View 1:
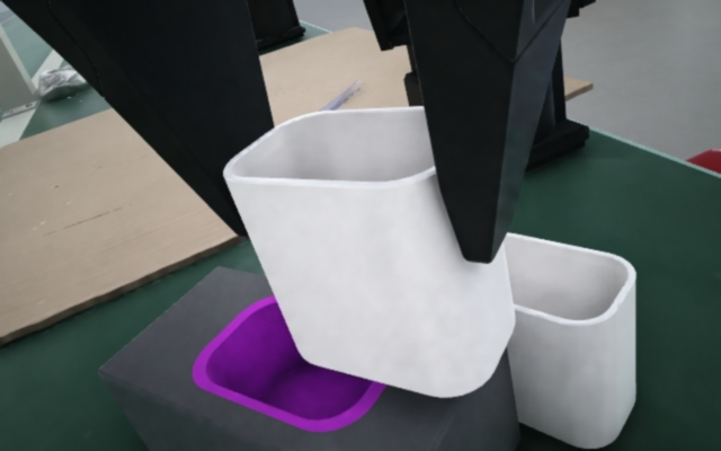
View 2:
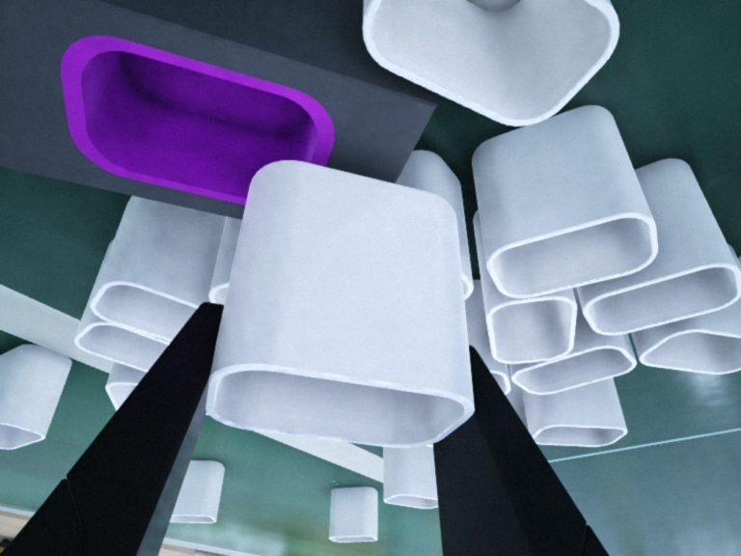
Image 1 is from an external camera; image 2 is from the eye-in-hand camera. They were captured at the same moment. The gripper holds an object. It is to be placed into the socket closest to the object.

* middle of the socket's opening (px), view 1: (297, 352)
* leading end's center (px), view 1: (402, 331)
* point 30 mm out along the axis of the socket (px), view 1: (256, 252)
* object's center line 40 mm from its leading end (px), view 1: (349, 152)
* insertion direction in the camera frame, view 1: [0.24, 0.83, 0.50]
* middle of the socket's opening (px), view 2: (202, 137)
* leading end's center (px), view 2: (349, 220)
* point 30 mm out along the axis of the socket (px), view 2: (170, 248)
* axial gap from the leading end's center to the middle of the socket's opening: 15 mm
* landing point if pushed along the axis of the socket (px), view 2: (351, 171)
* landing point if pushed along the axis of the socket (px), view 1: (416, 383)
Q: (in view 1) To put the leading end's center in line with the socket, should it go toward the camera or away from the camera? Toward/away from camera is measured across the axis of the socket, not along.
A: away
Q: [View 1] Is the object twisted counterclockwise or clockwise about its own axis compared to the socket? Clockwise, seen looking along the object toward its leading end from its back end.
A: counterclockwise
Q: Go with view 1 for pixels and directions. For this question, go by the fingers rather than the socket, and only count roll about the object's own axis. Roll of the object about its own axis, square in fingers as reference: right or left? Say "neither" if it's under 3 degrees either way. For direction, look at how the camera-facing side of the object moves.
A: neither
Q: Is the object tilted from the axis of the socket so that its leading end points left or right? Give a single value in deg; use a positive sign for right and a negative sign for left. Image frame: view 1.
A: 1
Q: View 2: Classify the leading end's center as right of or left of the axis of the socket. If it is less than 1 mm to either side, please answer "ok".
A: right
